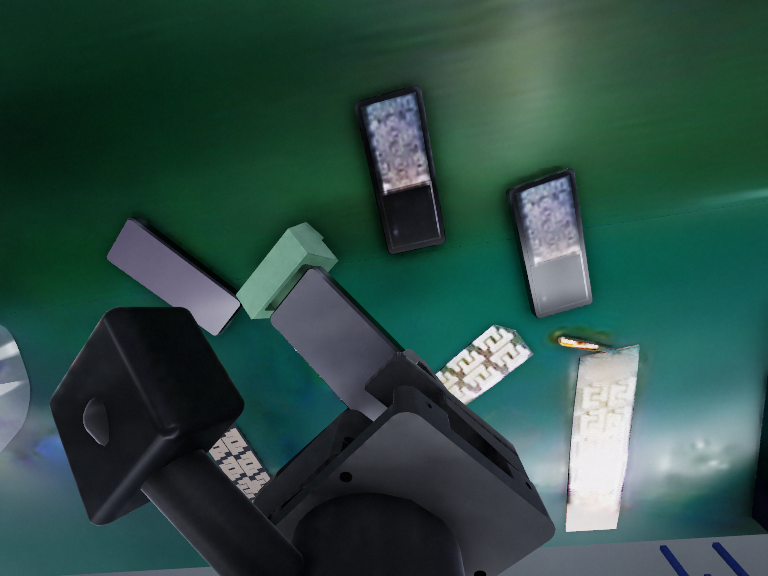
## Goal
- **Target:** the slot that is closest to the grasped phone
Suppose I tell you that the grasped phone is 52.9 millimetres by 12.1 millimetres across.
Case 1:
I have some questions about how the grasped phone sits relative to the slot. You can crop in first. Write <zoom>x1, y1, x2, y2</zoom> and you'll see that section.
<zoom>130, 160, 420, 450</zoom>
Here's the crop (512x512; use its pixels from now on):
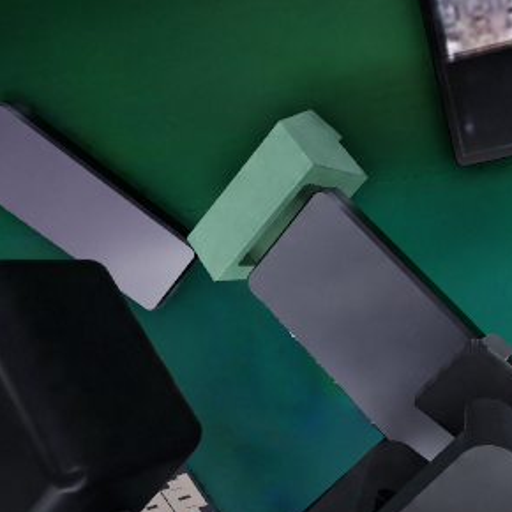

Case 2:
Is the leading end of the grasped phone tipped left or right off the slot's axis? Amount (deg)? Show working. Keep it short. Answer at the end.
Leading end at (287, 232)
50 mm back along its center line: (374, 324)
If it were straight, that would be at (359, 332)
The difference has a component of 17.2 px right
At about 2.79 px/mm, that's 17.2 / 2.79 = 6.2 mm
Its rear end leans asin(6.2 / 50) = 7° that way, so its leading end points left
=> left, 7°

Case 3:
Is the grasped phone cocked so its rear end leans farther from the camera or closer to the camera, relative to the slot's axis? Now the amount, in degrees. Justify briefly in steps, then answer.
If it were straight, the grasped phone would be seen about 62° from end-on
It's seen about 69° from end-on
Its rear end leans 69 - 62 = 7° farther from the camera, so its leading end points closer to the camera
=> farther, 7°

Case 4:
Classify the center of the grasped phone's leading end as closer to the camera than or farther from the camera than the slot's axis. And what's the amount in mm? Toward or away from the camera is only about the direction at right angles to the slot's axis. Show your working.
Leading end at (287, 232), slot at (280, 226)
Gap along the axis ≈ 20.8 mm
Pushed straight in, it lands at (260, 195)
Its miss has a component of 37.2 px closer to the camera
Scale that way ≈ 1.22 px/mm
Offset = 37.2 / 1.22 = 30.5 mm
=> closer, 30.5 mm

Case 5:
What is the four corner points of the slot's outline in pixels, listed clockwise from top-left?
(306, 182), (324, 186), (256, 265), (235, 266)

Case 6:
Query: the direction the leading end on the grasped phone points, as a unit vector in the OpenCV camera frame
[-0.71, -0.69, 0.17]

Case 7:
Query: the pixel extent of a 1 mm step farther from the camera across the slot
1.1

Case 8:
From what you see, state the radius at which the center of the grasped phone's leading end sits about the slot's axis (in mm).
30.5 mm
